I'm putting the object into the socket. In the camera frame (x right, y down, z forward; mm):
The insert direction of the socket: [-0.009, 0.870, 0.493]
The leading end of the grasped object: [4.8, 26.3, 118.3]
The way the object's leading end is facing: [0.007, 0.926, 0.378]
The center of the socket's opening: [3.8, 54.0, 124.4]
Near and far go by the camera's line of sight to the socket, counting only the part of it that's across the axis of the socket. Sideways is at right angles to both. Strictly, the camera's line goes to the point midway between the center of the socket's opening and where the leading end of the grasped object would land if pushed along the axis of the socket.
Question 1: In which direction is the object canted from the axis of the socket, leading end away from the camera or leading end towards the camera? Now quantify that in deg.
Towards, 7 degrees
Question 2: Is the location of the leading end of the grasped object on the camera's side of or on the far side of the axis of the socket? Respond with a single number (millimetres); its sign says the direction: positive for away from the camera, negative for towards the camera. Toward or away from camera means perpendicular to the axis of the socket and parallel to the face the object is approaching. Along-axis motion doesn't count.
8.4
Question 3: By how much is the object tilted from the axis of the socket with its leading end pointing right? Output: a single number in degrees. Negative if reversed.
1
